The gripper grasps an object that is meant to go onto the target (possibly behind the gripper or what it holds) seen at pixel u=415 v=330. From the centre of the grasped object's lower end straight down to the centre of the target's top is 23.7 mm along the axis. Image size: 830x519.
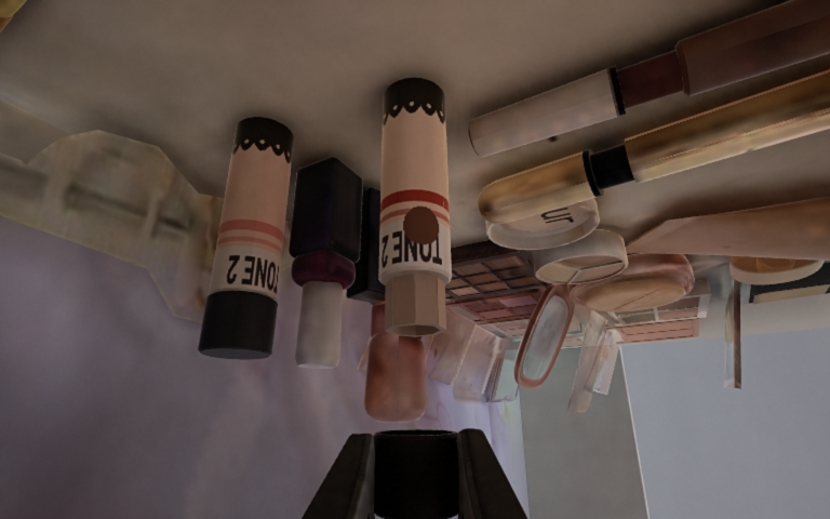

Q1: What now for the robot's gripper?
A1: Swing the object's tail end 5 degrees to the near side, pivoting on its leading end. Shift the object 2 mm to the far side. Then slide it straight on.
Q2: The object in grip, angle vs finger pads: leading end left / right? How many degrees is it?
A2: 0 degrees
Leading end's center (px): (416, 432)
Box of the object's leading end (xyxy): [372, 429, 459, 435]
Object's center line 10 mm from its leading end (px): (416, 480)
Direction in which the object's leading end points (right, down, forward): [-0.01, -0.96, 0.29]
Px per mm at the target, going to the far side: 0.9
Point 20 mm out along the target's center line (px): (416, 415)
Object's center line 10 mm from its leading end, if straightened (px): (416, 481)
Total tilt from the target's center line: 5 degrees
